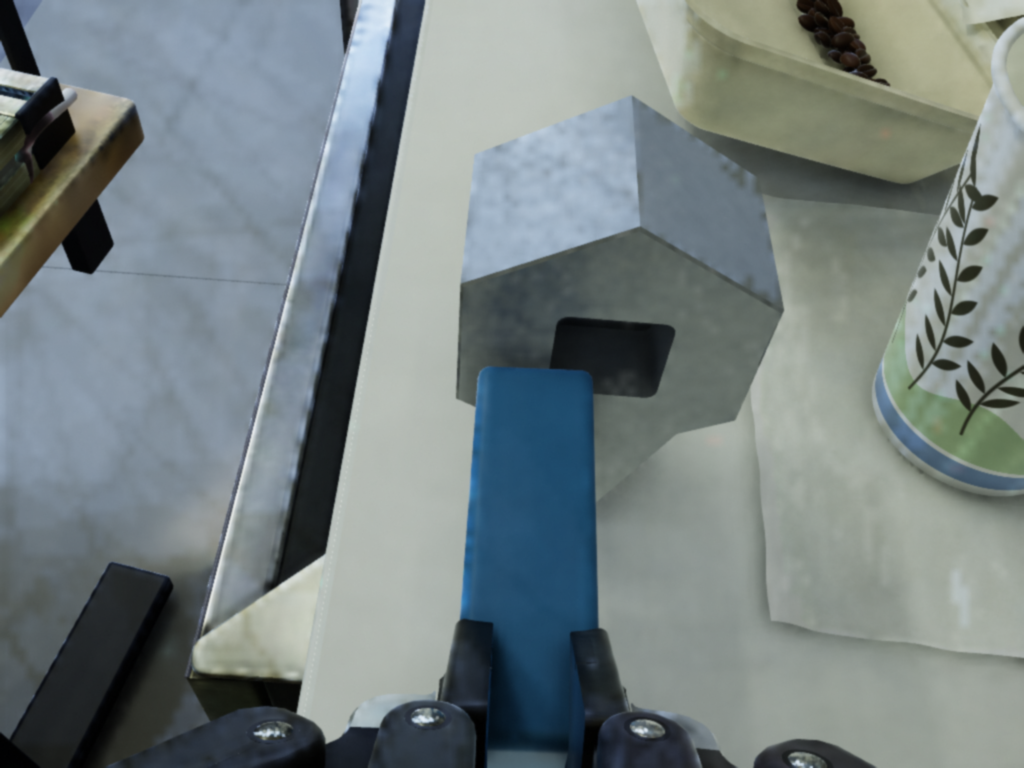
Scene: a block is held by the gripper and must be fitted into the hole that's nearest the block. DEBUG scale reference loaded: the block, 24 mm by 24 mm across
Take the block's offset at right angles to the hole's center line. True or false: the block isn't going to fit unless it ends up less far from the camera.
True
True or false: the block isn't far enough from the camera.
False
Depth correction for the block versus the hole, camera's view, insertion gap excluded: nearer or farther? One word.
nearer
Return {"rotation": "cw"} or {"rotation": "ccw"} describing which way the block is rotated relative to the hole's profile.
{"rotation": "ccw"}
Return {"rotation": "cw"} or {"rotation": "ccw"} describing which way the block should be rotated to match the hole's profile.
{"rotation": "cw"}
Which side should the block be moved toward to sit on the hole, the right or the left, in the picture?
right
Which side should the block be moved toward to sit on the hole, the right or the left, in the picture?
right
